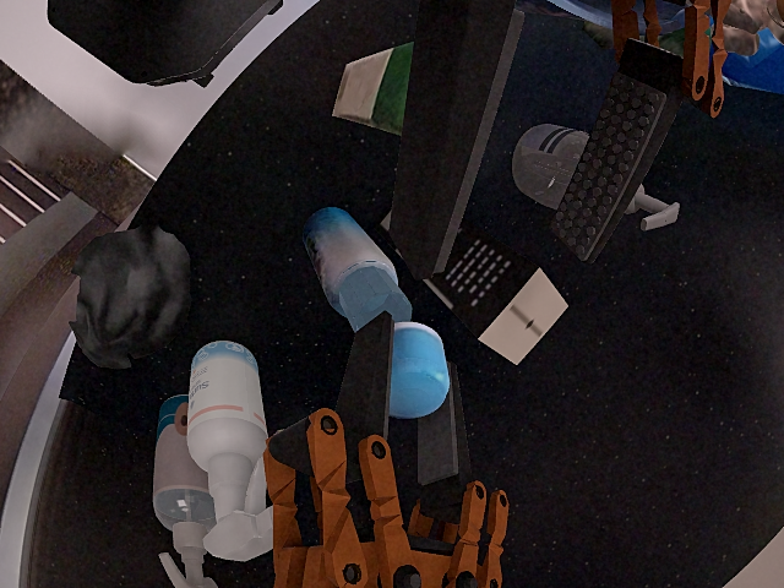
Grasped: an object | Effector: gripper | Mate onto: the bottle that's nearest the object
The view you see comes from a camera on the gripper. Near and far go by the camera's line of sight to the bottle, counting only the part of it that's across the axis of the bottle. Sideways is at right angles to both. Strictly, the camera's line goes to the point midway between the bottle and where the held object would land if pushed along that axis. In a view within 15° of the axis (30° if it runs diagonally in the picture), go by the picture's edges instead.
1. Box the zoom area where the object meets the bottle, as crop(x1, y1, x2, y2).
crop(290, 280, 480, 470)
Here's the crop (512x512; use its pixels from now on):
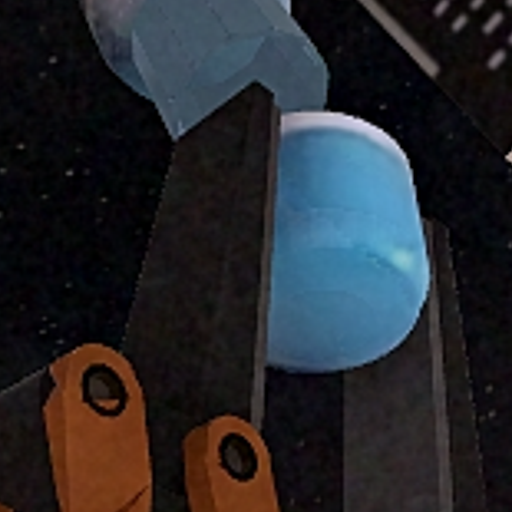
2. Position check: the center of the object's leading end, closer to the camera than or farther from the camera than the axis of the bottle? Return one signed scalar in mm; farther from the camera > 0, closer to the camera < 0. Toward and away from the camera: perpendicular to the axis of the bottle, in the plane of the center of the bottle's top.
13.1
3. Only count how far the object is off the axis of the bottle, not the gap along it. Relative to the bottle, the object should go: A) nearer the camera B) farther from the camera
A
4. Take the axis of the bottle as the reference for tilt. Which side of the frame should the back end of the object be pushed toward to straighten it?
Right
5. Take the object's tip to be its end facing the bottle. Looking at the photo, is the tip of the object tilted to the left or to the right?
To the right.
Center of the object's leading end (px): [310, 191]
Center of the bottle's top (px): [251, 103]
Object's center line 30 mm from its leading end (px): [319, 314]
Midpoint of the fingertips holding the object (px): [316, 189]
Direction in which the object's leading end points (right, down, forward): [-0.02, -0.55, 0.83]
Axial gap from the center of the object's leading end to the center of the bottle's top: 15.3 mm
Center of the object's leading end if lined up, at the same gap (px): [282, 151]
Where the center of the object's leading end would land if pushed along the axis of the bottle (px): [279, 144]
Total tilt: 20°
